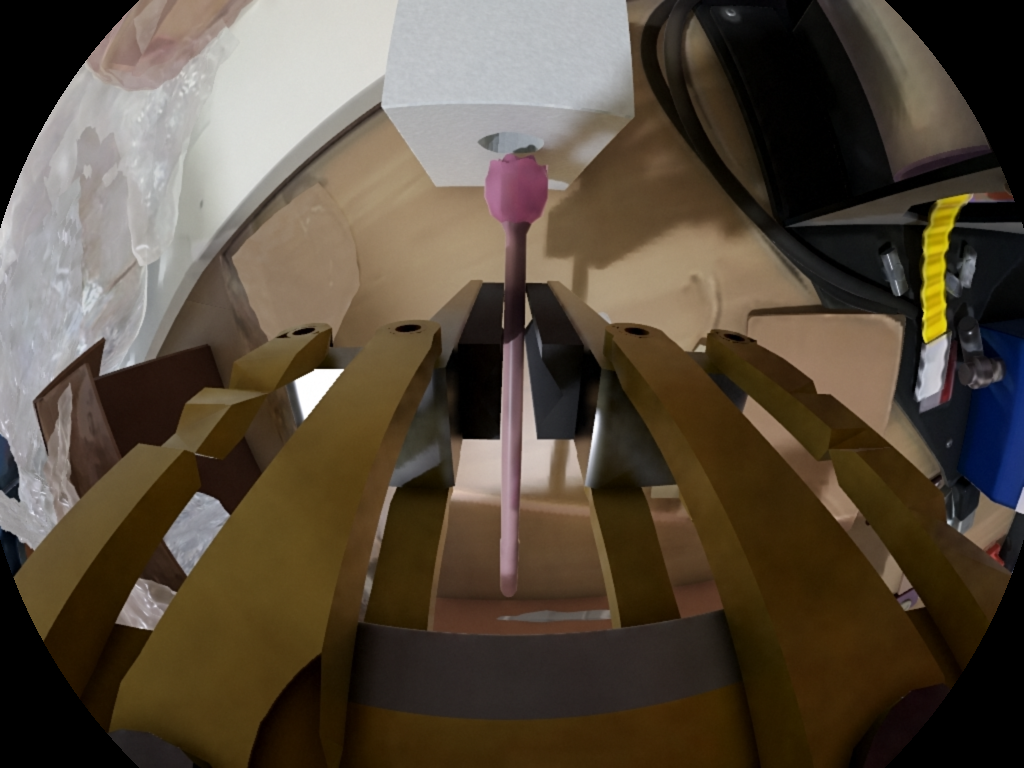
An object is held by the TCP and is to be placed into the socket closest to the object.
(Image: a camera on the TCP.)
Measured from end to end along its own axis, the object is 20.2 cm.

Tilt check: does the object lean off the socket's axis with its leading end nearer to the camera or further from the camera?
Nearer
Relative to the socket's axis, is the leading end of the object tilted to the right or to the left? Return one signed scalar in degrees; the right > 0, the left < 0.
-1
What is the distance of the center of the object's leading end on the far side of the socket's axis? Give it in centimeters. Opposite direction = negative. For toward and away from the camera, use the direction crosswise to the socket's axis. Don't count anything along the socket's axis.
0.16
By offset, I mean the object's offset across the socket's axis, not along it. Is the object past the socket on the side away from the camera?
Yes
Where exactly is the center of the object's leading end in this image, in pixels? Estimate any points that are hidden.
(517, 157)
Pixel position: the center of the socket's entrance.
(511, 143)
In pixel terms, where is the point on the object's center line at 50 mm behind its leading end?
(514, 305)
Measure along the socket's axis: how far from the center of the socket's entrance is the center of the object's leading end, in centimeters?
0.44 cm
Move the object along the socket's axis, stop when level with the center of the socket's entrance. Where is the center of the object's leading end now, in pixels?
(518, 145)
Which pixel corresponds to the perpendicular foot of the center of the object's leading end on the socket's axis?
(511, 156)
